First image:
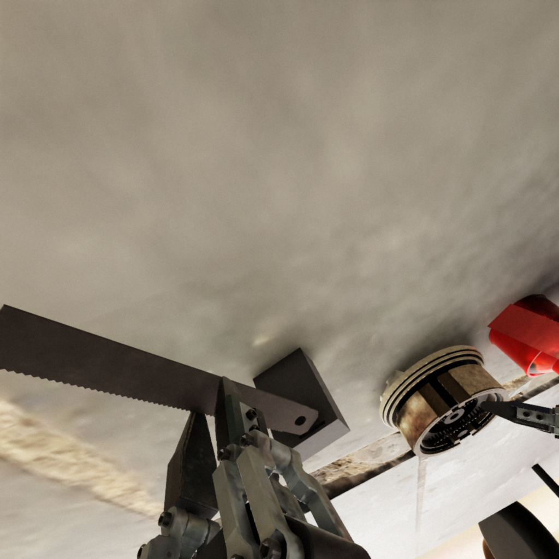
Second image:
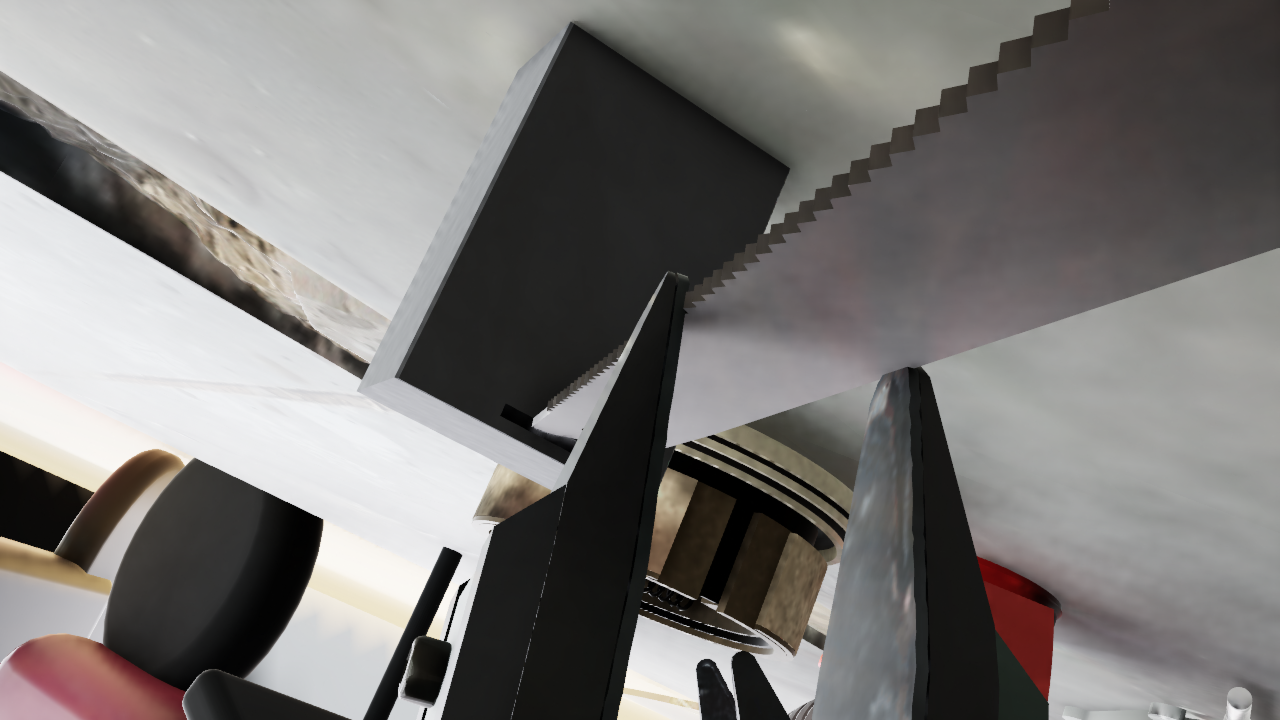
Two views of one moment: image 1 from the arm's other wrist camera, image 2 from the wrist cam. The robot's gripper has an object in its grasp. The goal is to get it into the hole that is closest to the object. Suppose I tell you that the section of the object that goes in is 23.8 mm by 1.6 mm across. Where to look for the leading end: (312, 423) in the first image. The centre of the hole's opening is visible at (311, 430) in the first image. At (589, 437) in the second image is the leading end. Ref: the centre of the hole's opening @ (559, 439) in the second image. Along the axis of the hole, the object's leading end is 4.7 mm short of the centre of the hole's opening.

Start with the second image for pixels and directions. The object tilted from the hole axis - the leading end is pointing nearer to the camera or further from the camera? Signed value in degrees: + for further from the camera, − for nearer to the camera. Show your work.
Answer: If it were straight, the object would be seen about 24° from end-on
It's seen about 12° from end-on
Its rear end leans 24 - 12 = 12° nearer to the camera, so its leading end points further from the camera
Final answer: 12
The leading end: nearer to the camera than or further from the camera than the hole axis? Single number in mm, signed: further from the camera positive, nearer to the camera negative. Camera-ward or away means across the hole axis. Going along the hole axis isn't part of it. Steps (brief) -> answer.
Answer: The second image: leading end at (589, 437), hole at (559, 439)
The first image: leading end at (312, 423), hole at (311, 430)
Let g be the gap along the axis, d the offset away from the second image's camera, and s the offset downward in the second image
s ≈ 0.3 mm
In the second image it looks 5.5 mm out along the axis: 0.38 g + 0.93 d = 5.5
In the first image it looks 2.4 mm out along the axis: 0.48 g + 0.1 d - 0.87 s = 2.4
Solving: g = 4.7 mm, d = 4.0 mm
Final answer: 4.0
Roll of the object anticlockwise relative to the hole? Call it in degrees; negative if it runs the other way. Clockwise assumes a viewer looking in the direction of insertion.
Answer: 14
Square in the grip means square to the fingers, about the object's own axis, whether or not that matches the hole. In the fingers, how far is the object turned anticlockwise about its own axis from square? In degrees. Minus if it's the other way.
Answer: 7
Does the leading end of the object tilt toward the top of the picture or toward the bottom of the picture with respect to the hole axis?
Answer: Down
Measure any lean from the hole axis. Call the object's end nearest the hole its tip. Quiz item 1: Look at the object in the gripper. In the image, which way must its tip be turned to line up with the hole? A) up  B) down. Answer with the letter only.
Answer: A
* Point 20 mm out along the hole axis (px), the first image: (301, 421)
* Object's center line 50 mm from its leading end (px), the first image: (272, 412)
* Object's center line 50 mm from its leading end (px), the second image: (653, 405)
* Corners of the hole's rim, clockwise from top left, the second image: (505, 403), (616, 462), (611, 474), (500, 415)
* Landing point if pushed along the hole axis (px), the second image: (579, 438)
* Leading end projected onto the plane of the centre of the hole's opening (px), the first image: (314, 425)
